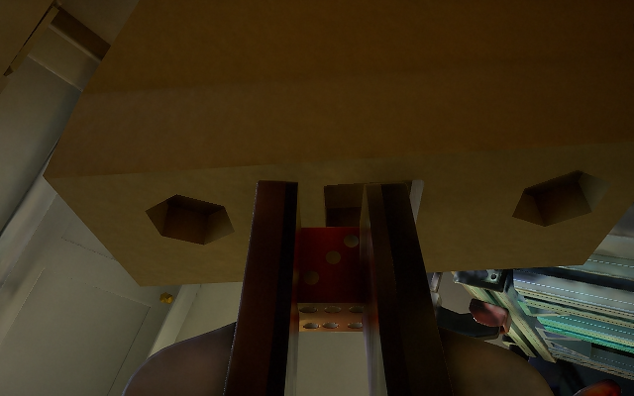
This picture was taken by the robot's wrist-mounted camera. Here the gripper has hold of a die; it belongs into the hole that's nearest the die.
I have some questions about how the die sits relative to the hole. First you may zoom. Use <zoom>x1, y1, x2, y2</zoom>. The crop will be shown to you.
<zoom>160, 50, 480, 370</zoom>
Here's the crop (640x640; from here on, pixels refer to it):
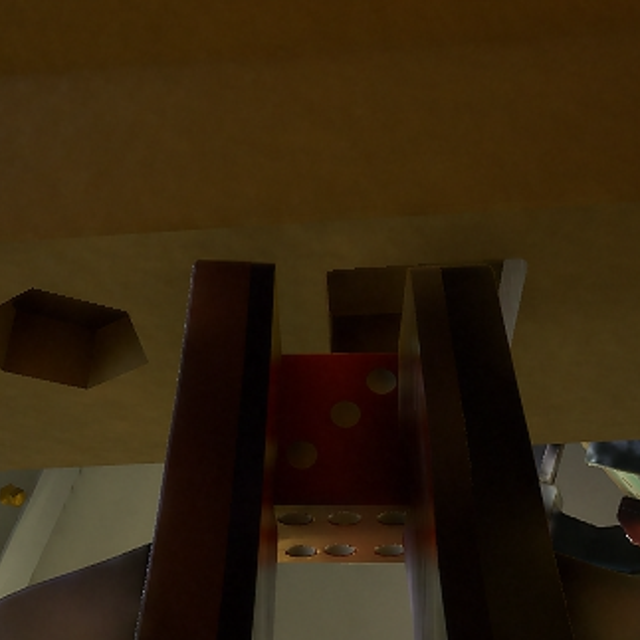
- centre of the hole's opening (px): [421, 322]
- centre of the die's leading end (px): [339, 390]
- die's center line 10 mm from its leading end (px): [339, 488]
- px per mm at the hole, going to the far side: 5.4
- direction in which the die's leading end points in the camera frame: [0.02, -0.80, 0.60]
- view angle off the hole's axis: 54.8 degrees
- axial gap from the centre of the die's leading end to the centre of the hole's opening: 11.8 mm
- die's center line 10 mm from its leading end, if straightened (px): [342, 487]
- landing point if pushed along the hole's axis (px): [336, 292]
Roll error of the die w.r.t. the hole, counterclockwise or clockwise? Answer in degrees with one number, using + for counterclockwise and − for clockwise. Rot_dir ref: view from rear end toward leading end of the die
-2.4
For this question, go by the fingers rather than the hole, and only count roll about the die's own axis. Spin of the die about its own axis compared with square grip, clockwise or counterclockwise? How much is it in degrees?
counterclockwise, 1.7 degrees
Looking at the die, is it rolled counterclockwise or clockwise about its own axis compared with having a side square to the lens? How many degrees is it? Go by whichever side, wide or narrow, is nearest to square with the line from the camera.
counterclockwise, 0.9 degrees
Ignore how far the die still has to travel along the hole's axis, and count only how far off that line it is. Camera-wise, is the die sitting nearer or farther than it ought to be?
nearer
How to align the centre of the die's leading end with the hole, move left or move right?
right
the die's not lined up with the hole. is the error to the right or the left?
to the left
